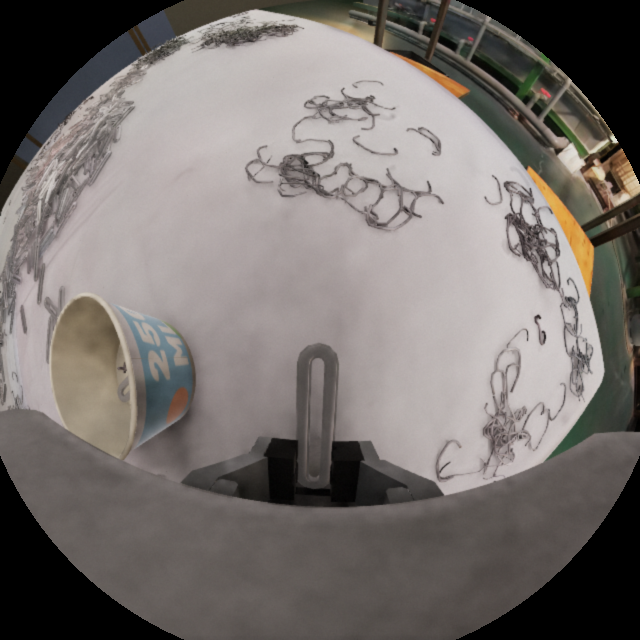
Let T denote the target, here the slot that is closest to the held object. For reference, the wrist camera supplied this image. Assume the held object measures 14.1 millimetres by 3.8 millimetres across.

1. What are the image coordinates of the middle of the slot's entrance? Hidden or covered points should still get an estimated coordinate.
[312, 491]
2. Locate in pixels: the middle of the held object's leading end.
[313, 487]
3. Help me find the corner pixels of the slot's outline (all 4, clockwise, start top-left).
[294, 486], [332, 489], [332, 496], [292, 493]
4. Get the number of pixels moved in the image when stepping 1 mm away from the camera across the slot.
1.3
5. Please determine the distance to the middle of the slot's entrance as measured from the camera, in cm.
10.3 cm
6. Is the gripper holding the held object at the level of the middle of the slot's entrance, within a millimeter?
yes
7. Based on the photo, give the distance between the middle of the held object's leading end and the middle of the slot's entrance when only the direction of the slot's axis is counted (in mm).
0.4
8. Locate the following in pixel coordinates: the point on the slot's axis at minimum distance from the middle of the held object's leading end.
[313, 491]
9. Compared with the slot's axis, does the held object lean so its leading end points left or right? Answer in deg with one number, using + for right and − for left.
0
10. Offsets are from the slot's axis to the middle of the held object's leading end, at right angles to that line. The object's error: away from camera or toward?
Away from the camera.
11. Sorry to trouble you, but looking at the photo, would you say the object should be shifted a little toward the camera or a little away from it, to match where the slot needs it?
toward
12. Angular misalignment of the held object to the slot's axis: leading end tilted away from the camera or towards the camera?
away
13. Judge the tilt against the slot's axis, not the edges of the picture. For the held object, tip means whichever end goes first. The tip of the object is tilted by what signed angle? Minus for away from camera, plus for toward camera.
-6°
